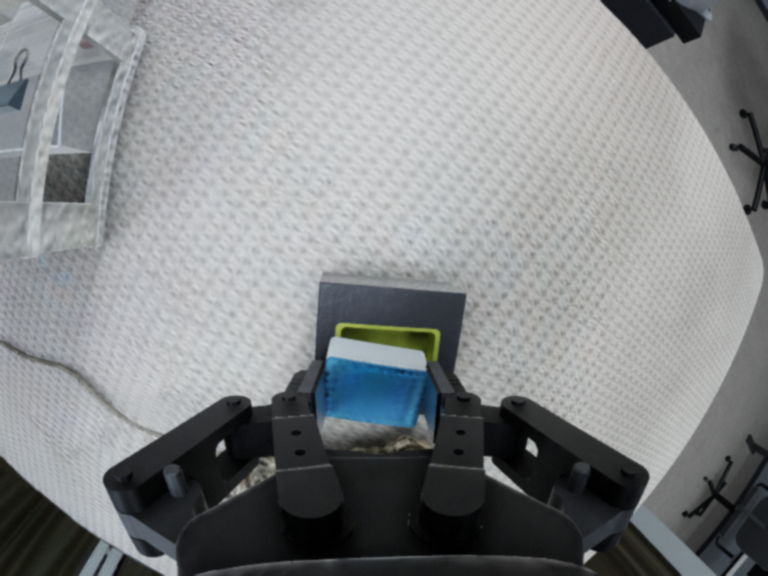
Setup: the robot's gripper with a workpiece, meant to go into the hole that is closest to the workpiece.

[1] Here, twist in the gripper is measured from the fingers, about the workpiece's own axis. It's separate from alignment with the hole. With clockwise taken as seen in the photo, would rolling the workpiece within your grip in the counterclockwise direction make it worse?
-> No
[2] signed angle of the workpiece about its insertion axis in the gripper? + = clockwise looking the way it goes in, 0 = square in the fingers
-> +10°
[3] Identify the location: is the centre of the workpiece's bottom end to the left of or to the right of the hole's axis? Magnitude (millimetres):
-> left, 7.4 mm
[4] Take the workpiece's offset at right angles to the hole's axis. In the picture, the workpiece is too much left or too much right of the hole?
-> Too much left
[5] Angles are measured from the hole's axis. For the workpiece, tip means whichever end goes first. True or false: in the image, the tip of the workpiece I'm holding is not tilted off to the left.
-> True
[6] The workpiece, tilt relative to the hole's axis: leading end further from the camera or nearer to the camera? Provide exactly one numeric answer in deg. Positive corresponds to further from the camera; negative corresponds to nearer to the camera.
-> -8
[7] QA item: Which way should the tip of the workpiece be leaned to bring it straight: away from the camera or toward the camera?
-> The tip should be leaned 8° away from the camera.
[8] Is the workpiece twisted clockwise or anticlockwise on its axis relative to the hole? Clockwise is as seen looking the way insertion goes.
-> clockwise
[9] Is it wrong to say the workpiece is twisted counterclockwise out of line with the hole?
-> Yes
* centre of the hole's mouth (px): (386,363)
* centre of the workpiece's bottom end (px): (373,371)
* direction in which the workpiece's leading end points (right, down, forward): [-0.03, -0.35, 0.94]
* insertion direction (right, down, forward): [-0.13, -0.18, 0.97]
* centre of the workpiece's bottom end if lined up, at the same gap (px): (389,369)
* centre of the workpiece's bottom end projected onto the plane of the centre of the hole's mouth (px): (371,365)
